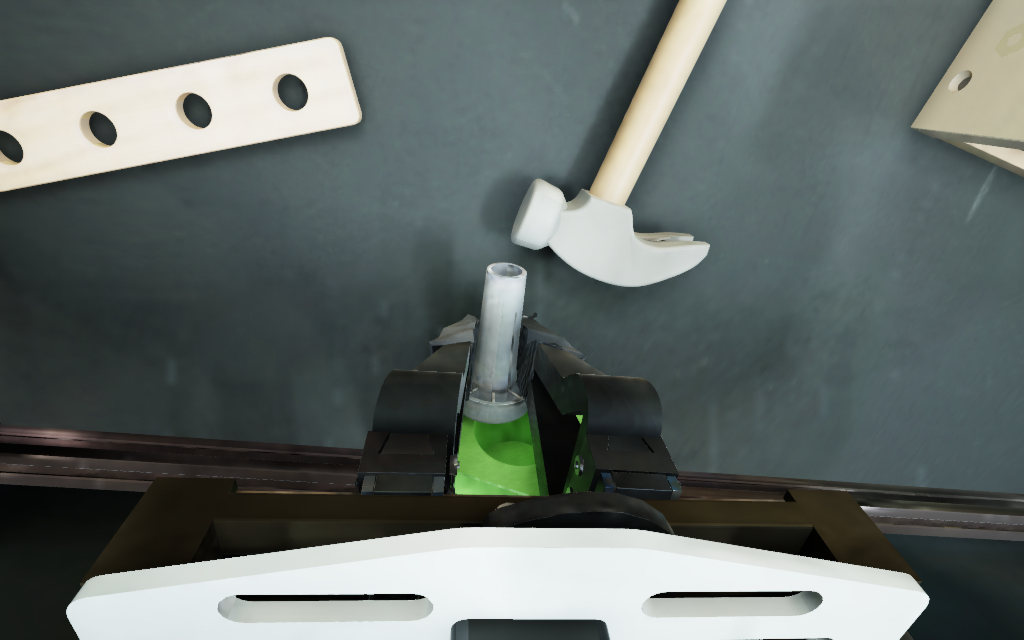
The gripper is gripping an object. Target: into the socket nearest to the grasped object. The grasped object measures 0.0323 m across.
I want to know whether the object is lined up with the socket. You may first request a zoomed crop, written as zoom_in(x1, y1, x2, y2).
zoom_in(410, 230, 680, 500)
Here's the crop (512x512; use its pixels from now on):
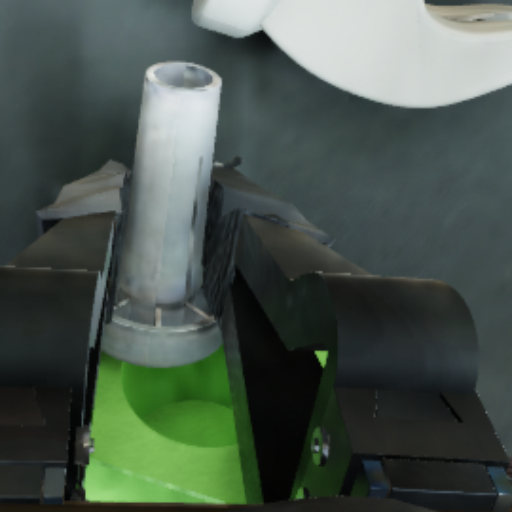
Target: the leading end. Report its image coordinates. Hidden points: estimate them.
(153, 320)
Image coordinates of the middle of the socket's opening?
(206, 373)
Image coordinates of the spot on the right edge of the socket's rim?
(291, 379)
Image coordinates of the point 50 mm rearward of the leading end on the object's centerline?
(180, 104)
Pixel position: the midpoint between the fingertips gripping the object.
(162, 184)
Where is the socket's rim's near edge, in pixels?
(203, 447)
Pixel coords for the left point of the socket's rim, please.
(121, 367)
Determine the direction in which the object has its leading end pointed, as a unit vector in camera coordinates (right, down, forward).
[-0.12, 0.87, 0.48]
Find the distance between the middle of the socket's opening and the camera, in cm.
19.5 cm
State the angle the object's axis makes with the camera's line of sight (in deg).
52 degrees
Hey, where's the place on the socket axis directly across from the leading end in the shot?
(207, 362)
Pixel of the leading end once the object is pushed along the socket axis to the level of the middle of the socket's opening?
(153, 331)
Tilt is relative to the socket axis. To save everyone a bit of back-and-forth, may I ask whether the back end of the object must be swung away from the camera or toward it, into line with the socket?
Toward
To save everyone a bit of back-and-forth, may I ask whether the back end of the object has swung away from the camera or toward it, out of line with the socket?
Away
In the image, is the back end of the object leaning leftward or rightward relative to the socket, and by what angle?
Rightward, 3°
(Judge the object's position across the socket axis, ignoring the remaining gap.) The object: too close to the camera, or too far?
Too far
